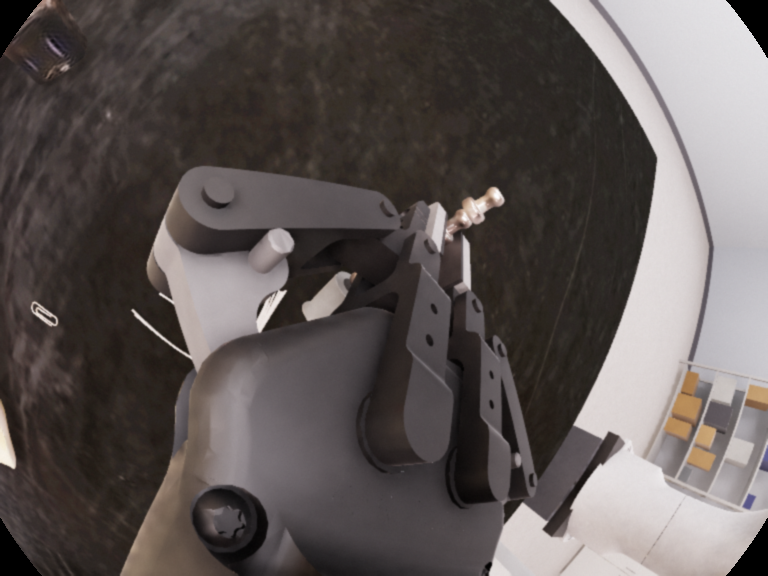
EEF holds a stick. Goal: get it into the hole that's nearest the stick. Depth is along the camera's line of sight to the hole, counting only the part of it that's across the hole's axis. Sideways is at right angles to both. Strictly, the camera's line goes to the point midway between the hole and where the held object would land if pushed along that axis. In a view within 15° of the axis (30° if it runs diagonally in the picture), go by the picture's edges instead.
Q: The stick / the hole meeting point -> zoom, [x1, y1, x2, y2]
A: [290, 240, 390, 340]
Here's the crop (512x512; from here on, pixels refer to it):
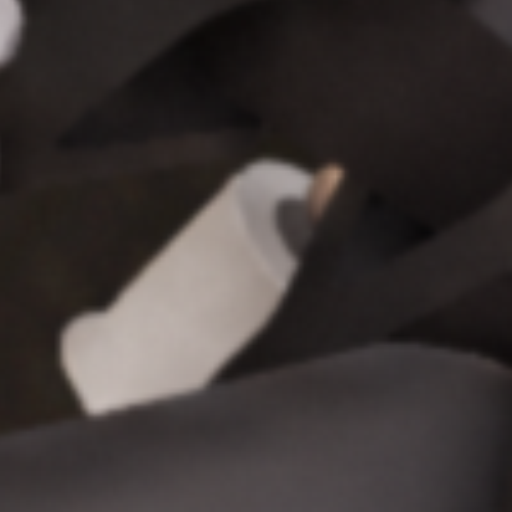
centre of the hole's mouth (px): [322, 245]
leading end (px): [339, 230]
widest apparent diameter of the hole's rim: 125 px
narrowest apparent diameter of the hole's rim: 58 px
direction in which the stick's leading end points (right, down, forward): [-0.75, 0.46, 0.48]
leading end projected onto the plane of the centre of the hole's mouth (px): [324, 245]

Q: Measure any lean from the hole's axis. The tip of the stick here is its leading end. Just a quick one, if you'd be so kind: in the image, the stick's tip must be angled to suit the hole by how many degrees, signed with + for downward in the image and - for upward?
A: +8.9°

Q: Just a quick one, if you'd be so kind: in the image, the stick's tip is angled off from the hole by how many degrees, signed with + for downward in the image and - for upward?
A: -8.9°

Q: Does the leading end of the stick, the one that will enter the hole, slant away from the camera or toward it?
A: away

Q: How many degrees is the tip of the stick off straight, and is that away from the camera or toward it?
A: 6.5°, away from the camera
